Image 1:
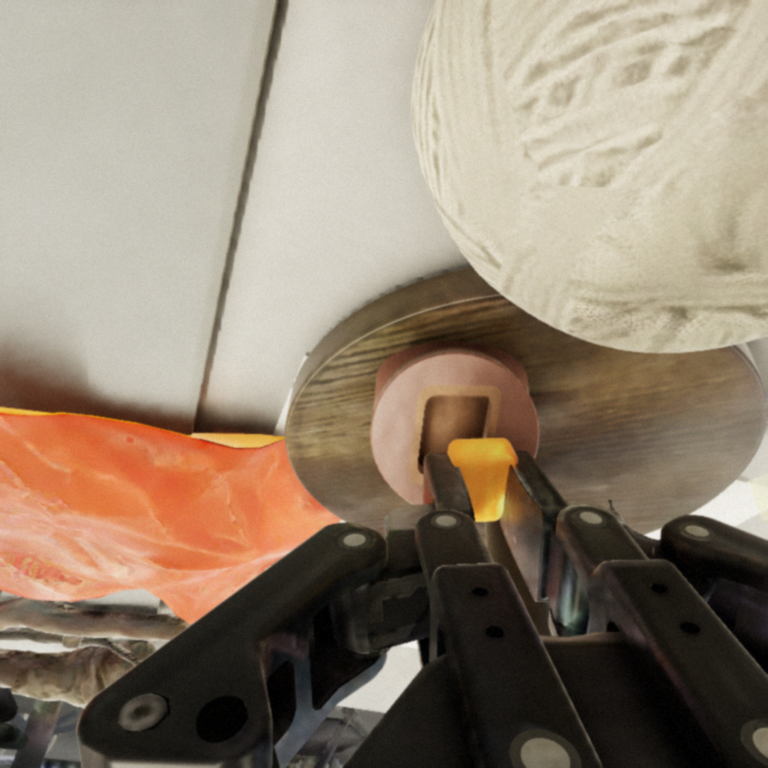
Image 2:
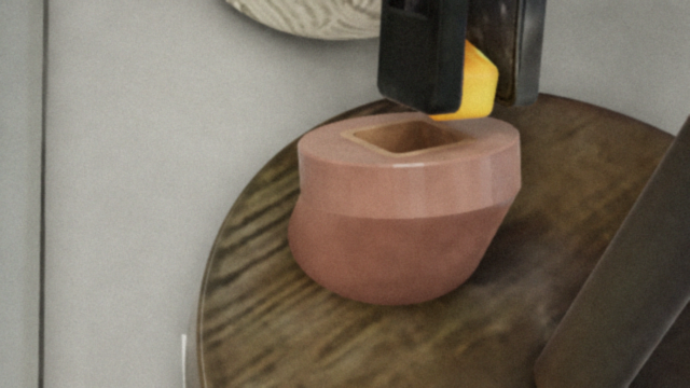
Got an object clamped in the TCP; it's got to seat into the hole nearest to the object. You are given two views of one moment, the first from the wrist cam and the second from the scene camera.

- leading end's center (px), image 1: (473, 467)
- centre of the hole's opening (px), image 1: (454, 436)
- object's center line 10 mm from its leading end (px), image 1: (479, 490)
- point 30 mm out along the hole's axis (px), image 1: (462, 471)
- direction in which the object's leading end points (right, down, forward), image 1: [-0.04, -0.48, 0.88]
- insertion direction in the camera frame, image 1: [0.05, -0.19, 0.98]
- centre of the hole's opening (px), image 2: (408, 136)
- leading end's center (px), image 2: (441, 101)
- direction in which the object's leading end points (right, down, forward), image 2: [-0.18, 0.87, 0.46]
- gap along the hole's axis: 8.0 mm
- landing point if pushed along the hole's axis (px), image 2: (442, 138)
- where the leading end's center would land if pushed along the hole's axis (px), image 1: (470, 457)
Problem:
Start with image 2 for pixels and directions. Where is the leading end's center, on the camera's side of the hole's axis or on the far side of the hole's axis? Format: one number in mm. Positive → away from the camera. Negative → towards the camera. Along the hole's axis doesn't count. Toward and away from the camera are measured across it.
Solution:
-2.8
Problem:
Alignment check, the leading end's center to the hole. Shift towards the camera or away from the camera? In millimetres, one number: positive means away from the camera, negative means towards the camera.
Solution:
2.8
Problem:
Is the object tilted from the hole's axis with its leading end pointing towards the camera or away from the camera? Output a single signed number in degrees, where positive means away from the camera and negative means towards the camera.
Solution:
12
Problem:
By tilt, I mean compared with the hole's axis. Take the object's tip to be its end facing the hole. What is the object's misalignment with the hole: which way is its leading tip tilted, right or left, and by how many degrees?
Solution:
Left, 14 degrees
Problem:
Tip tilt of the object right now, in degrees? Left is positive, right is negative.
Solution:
+14°
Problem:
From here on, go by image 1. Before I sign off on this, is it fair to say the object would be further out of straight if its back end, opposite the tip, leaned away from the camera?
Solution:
Yes
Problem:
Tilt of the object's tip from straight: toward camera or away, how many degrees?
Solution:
Toward, 18°
